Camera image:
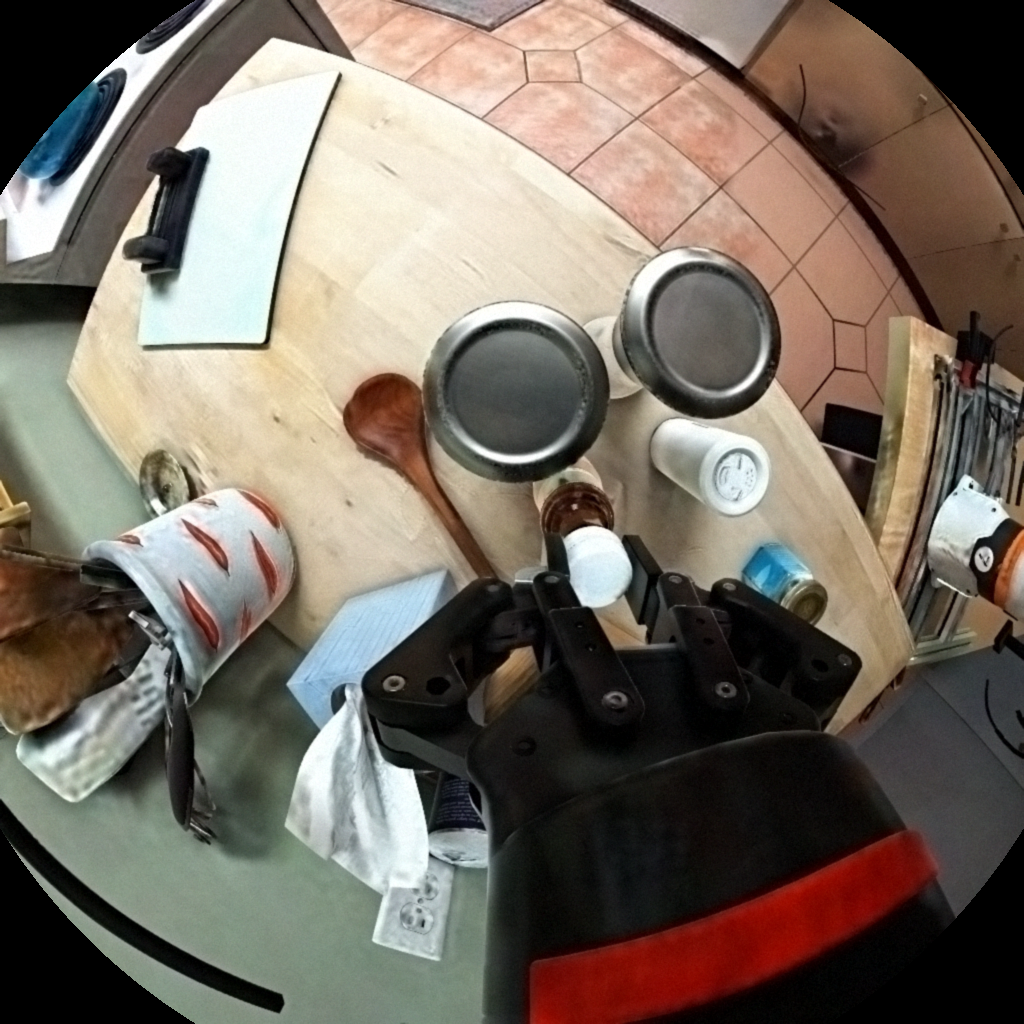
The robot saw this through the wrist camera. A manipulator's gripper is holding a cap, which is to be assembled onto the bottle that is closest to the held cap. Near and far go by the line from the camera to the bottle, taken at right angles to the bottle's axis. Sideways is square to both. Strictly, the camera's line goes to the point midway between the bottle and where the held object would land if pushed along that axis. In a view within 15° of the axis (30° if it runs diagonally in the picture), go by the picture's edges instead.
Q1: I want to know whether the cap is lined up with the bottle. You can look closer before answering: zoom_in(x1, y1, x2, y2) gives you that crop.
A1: zoom_in(500, 470, 650, 620)
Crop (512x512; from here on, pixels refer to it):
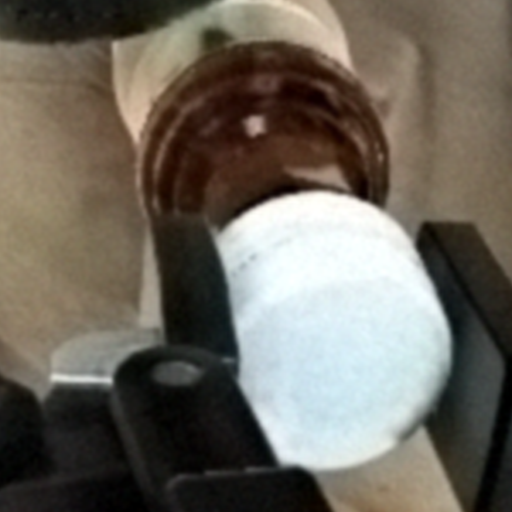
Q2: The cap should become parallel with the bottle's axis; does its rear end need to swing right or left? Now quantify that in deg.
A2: left, 1°
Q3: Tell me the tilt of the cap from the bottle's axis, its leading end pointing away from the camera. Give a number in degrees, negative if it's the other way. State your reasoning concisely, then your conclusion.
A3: Leading end at [306, 297]
20 mm back along its center line: [336, 381]
If it were straight, that would be at [330, 369]
The difference has a component of 12.8 px away from the camera
At about 7.77 px/mm, that's 12.8 / 7.77 = 1.6 mm
Its rear end leans asin(1.6 / 20) = 5° that way, so its leading end points toward the camera
Answer: -5
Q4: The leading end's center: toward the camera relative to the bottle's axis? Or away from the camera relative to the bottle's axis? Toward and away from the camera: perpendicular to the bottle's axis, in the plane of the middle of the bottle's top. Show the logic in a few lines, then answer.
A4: Leading end at [306, 297], bottle at [292, 253]
Gap along the axis ≈ 26.8 mm
Pushed straight on, it lands at [281, 221]
Its miss has a component of 33.7 px toward the camera
Scale that way ≈ 6.44 px/mm
Offset = 33.7 / 6.44 = 5.2 mm
Answer: toward
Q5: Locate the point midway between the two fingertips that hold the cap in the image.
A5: [304, 288]
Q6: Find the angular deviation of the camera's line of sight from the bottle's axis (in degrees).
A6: 23°
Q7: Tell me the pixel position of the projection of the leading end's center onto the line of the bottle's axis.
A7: [317, 333]
